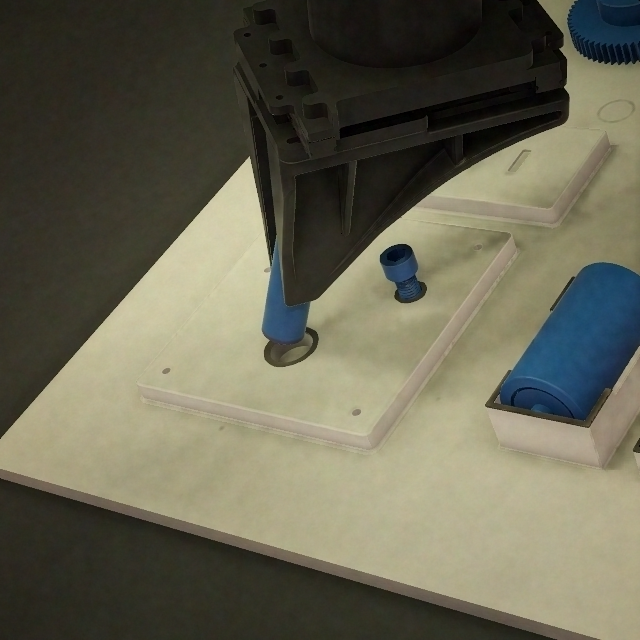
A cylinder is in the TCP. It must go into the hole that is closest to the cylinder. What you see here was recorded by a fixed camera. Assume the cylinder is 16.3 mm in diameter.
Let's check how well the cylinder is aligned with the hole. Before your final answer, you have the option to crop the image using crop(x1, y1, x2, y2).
crop(230, 280, 330, 380)
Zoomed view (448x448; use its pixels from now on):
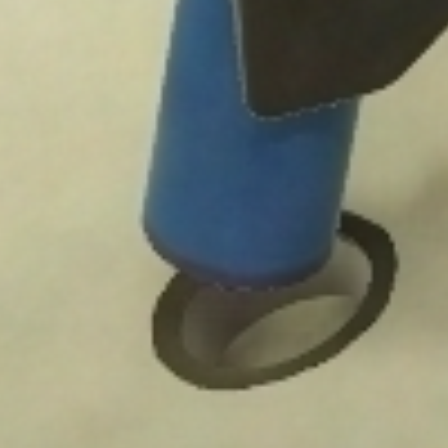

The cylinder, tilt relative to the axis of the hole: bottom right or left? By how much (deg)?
26° left

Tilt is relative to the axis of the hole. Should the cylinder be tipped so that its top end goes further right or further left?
left

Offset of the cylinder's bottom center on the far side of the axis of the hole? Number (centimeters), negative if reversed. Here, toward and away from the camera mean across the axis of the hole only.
+0.02

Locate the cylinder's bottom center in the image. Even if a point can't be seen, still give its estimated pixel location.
x=237, y=233

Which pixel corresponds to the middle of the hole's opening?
x=273, y=298

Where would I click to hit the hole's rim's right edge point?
x=367, y=255

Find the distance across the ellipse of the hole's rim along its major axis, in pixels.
205

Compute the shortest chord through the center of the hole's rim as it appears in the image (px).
124

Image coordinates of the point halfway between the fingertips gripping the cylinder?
x=293, y=24

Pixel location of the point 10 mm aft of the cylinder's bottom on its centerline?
x=253, y=138

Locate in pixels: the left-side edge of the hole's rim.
x=179, y=340

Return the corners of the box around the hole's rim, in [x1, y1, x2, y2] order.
[177, 228, 370, 369]

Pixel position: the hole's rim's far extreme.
x=248, y=241

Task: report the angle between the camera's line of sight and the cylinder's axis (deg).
52

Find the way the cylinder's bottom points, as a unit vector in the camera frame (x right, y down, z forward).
[-0.15, 0.78, 0.61]

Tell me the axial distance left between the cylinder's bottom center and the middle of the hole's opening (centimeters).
0.76

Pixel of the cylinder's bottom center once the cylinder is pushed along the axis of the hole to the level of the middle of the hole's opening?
x=267, y=299
